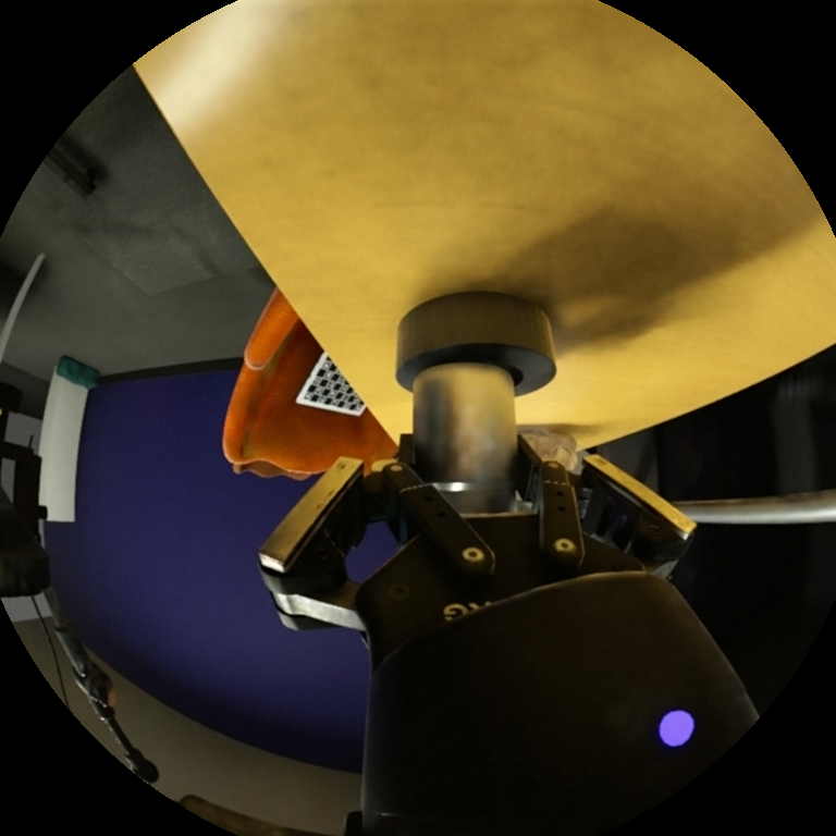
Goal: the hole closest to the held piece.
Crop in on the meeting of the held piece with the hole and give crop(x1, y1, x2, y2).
crop(280, 290, 610, 620)
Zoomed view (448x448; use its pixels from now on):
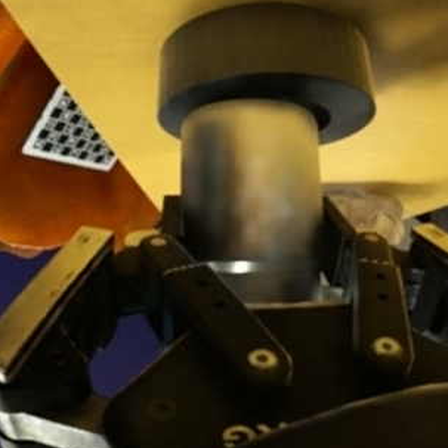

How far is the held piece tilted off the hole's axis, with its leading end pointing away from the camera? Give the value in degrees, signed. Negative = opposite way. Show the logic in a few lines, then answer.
If it were straight, the held piece would be seen about 69° from end-on
It's seen about 74° from end-on
Its rear end leans 74 - 69 = 5° farther from the camera, so its leading end points closer to the camera
=> -5

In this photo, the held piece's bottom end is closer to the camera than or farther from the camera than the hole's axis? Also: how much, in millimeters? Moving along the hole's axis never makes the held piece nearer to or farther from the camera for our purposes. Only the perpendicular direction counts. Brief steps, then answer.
Leading end at [248, 116], hole at [267, 123]
Gap along the axis ≈ 2.5 mm
Pushed straight in, it lands at [248, 110]
Its miss has a component of 13.4 px closer to the camera
Scale that way ≈ 0.86 px/mm
Offset = 13.4 / 0.86 = 15.6 mm
=> 15.6 mm closer

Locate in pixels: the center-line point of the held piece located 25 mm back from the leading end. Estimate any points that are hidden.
[250, 178]

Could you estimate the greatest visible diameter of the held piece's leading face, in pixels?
123

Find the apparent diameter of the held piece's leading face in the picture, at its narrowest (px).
34

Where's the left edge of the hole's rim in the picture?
[202, 125]

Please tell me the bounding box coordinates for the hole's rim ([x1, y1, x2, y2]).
[202, 97, 331, 142]

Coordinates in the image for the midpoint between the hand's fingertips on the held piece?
[245, 213]

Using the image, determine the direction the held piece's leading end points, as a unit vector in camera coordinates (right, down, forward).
[0.00, -0.99, 0.14]
